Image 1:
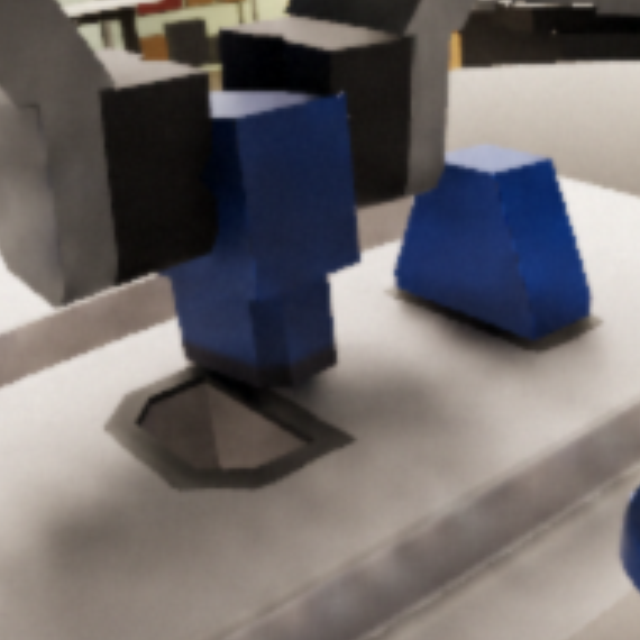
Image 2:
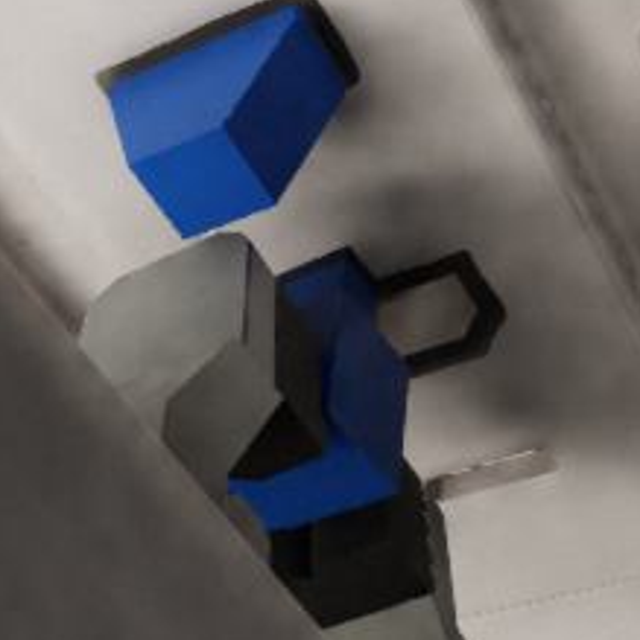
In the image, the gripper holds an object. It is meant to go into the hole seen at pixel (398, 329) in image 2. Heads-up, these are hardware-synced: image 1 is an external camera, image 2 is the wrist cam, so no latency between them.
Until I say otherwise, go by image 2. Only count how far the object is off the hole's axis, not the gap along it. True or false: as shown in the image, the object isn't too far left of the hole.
False

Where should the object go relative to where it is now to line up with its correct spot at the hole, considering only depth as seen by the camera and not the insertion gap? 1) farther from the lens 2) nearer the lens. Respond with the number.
1

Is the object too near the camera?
Yes

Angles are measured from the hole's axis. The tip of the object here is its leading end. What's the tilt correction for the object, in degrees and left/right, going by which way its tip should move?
2° left

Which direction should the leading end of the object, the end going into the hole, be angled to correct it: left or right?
left

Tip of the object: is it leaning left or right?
Right.
